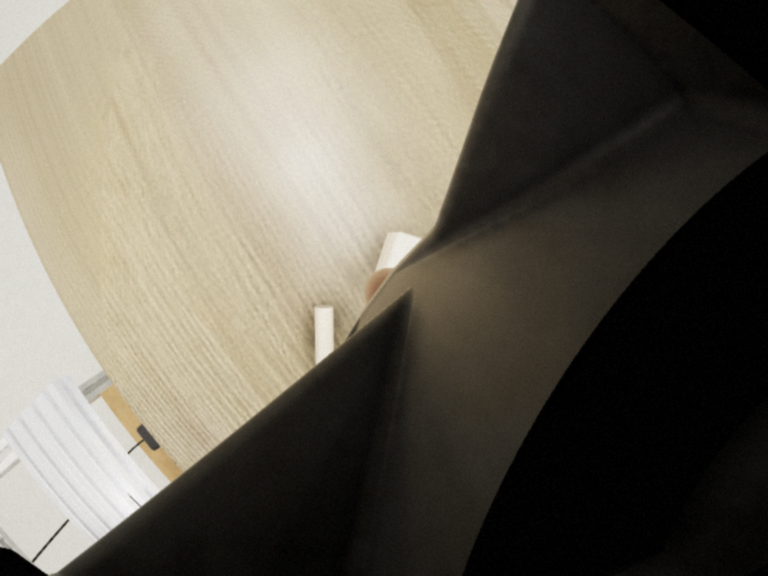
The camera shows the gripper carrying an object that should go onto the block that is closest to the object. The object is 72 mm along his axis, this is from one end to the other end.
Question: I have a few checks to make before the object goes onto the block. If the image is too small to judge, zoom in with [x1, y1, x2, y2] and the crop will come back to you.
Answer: [260, 170, 550, 460]
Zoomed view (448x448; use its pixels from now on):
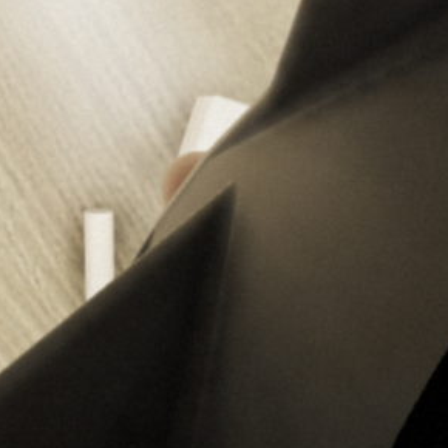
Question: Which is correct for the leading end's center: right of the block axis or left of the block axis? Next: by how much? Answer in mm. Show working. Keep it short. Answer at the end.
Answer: Leading end at (198, 188), block at (249, 161)
Gap along the axis ≈ 24.3 mm
Pushed straight on, it lands at (184, 176)
Its miss has a component of 65.2 px left
Scale that way ≈ 3.65 px/mm
Offset = 65.2 / 3.65 = 17.9 mm
Final answer: Left, 17.9 mm
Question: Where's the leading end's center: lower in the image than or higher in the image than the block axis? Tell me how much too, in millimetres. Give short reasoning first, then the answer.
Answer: Leading end at (198, 188), block at (249, 161)
Gap along the axis ≈ 24.3 mm
Pushed straight on, it lands at (184, 176)
Its miss has a component of 13.5 px down in the image
Scale that way ≈ 3.7 px/mm
Offset = 13.5 / 3.7 = 3.6 mm
Final answer: Lower, 3.6 mm
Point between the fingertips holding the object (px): (247, 212)
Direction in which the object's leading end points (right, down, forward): [-0.14, -0.14, 0.98]
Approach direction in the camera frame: [-0.15, -0.12, 0.98]
